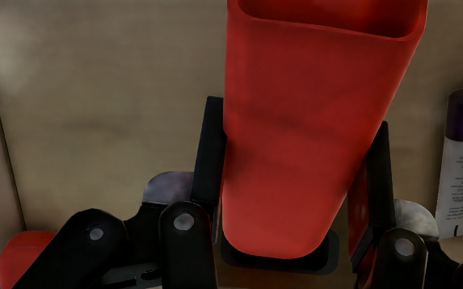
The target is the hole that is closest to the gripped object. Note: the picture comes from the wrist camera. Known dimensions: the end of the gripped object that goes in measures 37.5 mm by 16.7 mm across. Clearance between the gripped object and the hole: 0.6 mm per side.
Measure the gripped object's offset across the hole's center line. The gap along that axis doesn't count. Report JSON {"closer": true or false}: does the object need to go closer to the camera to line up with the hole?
{"closer": false}

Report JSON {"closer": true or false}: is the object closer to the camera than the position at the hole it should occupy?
{"closer": true}

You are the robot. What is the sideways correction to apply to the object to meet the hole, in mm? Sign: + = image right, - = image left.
+4.7 mm
